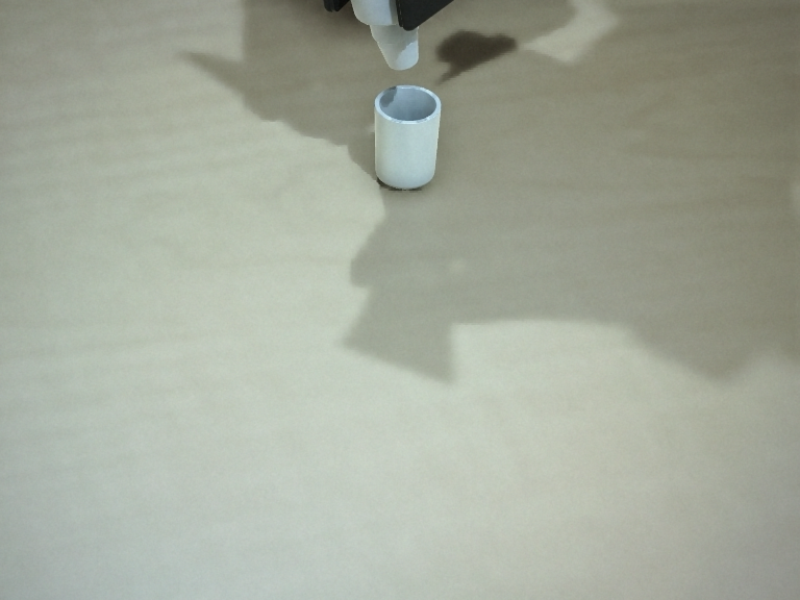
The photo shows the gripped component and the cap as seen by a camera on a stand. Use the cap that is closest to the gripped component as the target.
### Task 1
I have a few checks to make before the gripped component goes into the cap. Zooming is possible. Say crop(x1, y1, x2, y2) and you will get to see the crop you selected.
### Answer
crop(280, 0, 510, 230)
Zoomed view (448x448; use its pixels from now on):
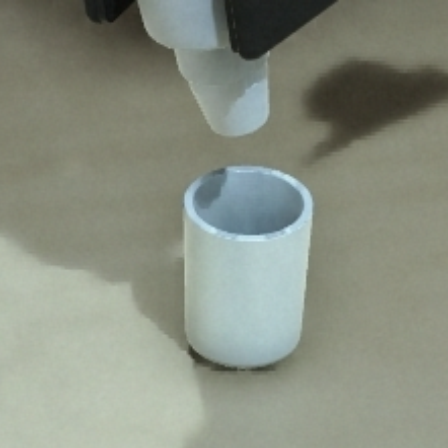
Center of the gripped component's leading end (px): [240, 122]
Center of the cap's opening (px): [248, 202]
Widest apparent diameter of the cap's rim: 111 px
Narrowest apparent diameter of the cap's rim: 63 px
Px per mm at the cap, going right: 8.6
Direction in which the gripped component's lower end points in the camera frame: [0.21, 0.75, 0.63]
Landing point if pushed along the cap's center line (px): [237, 213]
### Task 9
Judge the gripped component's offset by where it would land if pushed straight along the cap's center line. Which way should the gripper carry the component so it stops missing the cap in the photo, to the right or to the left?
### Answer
It should carry it to the right.
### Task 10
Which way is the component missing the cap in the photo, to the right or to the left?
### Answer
It's missing it to the left.
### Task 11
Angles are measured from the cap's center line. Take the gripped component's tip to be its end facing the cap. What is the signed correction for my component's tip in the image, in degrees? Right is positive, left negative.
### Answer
-13°
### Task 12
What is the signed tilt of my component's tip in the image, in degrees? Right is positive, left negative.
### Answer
13°
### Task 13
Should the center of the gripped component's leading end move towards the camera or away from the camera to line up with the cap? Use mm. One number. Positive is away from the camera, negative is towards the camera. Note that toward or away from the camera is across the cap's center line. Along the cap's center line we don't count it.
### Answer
2.3
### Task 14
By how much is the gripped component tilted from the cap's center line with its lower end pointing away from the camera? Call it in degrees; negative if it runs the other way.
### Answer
1
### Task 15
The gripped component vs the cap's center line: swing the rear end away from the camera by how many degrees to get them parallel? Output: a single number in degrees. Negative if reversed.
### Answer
1
